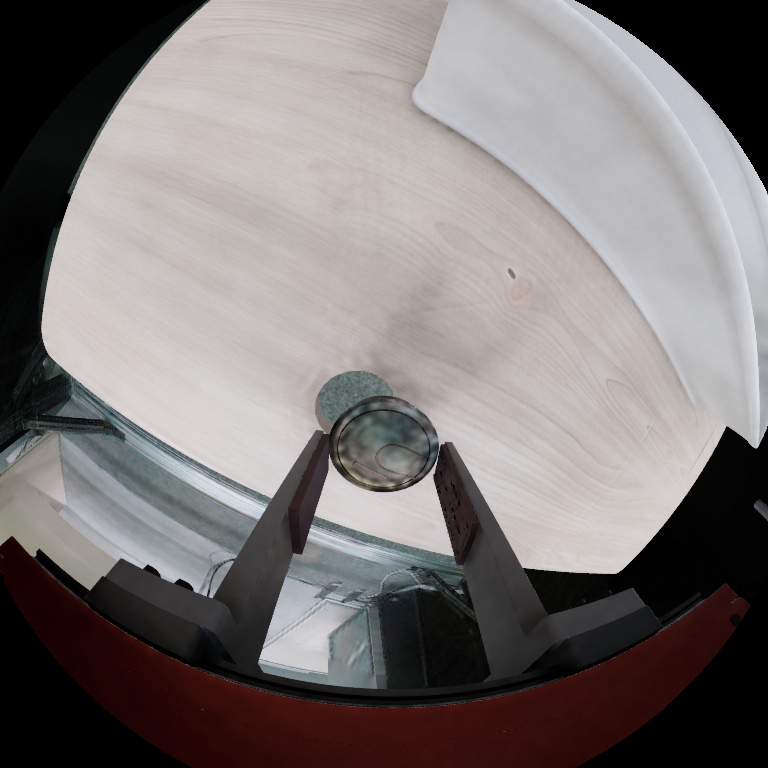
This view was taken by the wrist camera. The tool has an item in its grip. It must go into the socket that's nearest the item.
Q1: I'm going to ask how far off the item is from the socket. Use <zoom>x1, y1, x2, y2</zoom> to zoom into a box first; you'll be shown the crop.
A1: <zoom>250, 320, 460, 530</zoom>
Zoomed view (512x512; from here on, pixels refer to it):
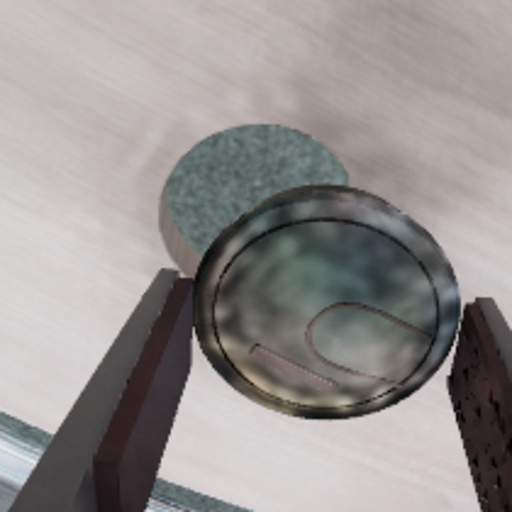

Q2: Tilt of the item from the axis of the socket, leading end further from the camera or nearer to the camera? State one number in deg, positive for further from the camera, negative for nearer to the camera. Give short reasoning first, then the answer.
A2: Leading end at x=324, y=282
10 mm back along its center line: x=324, y=309
If it were straight, that would be at x=330, y=309
The difference has a component of 0.7 px nearer to the camera
At about 4.52 px/mm, that's 0.7 / 4.52 = 0.2 mm
Its tail end leans asin(0.2 / 10) = 1° that way, so its leading end points further from the camera
=> 1

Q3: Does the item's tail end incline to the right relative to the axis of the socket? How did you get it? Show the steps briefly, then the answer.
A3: Leading end at x=324, y=282
10 mm back along its center line: x=324, y=309
If it were straight, that would be at x=330, y=309
The difference has a component of 6.3 px to the left
At about 5.41 px/mm, that's 6.3 / 5.41 = 1.2 mm
Its tail end leans asin(1.2 / 10) = 7° that way, so its leading end points to the right
=> No

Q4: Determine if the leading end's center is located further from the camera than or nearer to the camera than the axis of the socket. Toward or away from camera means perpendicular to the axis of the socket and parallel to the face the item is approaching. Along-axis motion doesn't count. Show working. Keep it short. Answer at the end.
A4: Leading end at x=324, y=282, socket at x=259, y=220
Gap along the axis ≈ 22.5 mm
Pushed straight in, it lands at x=314, y=232
Its miss has a component of 18.8 px further from the camera
Scale that way ≈ 4.02 px/mm
Offset = 18.8 / 4.02 = 4.7 mm
=> Further

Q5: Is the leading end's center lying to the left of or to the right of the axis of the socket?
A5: Right

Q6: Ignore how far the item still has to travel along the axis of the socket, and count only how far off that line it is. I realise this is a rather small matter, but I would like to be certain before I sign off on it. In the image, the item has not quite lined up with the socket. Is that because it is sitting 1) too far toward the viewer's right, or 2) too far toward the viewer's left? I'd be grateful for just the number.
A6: 1
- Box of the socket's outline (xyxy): [159, 124, 359, 306]
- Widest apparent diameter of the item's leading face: 214 px
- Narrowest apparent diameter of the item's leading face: 184 px
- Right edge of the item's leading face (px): x=432, y=273
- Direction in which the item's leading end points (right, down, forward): [0.01, -0.34, 0.94]
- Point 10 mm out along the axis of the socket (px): x=260, y=240
